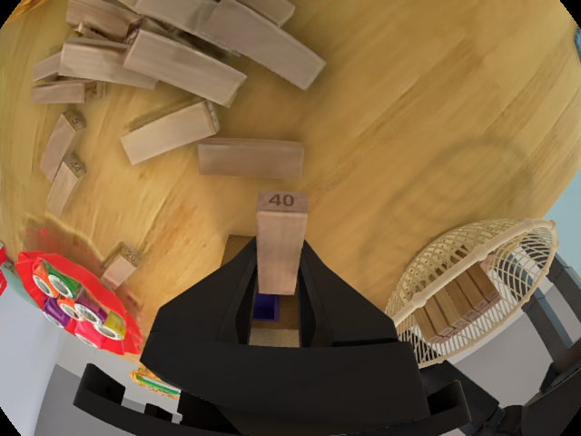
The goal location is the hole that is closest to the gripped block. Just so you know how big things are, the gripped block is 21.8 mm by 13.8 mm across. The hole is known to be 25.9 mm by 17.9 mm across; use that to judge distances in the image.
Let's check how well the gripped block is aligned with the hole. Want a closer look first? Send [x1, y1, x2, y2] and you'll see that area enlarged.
[150, 150, 370, 370]
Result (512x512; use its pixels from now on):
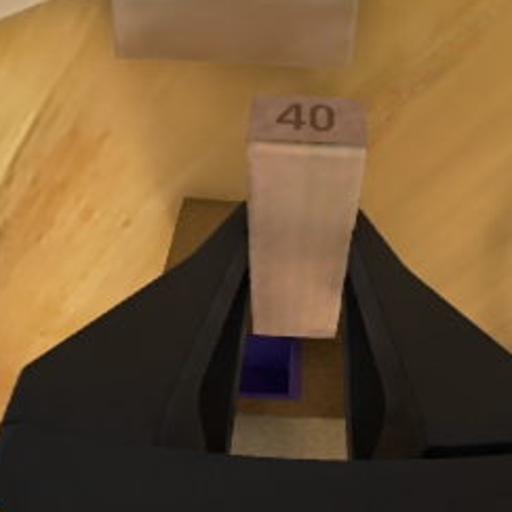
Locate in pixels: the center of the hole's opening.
(243, 363)
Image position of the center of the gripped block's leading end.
(294, 315)
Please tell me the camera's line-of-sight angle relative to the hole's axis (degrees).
35
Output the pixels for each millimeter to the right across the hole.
3.8
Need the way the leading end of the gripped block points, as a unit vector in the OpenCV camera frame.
[-0.08, 0.75, 0.66]
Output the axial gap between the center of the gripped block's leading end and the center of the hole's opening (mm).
6.6
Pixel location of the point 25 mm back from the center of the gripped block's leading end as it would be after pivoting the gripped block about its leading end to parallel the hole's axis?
(302, 248)
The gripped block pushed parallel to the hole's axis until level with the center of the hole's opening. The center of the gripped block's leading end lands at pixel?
(293, 330)
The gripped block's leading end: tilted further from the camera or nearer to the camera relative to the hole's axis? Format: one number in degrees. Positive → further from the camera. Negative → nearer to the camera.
+8
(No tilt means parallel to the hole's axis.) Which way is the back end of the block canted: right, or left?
It's canted left.
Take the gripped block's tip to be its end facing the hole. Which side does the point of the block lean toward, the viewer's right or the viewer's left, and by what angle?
The viewer's right, 2°
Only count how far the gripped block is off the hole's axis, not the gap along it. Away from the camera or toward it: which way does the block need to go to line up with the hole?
toward
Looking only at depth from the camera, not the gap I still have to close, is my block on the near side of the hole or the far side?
It's on the far side.
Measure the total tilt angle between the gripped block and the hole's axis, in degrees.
8
